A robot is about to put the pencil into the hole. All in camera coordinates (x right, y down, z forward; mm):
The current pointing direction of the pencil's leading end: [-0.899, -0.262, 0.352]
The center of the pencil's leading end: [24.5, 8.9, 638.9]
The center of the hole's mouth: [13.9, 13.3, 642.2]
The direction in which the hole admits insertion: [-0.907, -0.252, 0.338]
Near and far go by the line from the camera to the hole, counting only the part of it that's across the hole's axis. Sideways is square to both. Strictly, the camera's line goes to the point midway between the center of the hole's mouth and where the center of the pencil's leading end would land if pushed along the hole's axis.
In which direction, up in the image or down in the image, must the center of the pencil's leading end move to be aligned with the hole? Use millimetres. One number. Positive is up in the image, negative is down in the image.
-7
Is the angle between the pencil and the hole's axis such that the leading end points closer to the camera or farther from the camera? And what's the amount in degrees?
farther, 1 degree
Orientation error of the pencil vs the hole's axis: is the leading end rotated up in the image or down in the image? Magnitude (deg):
up, 1 degree
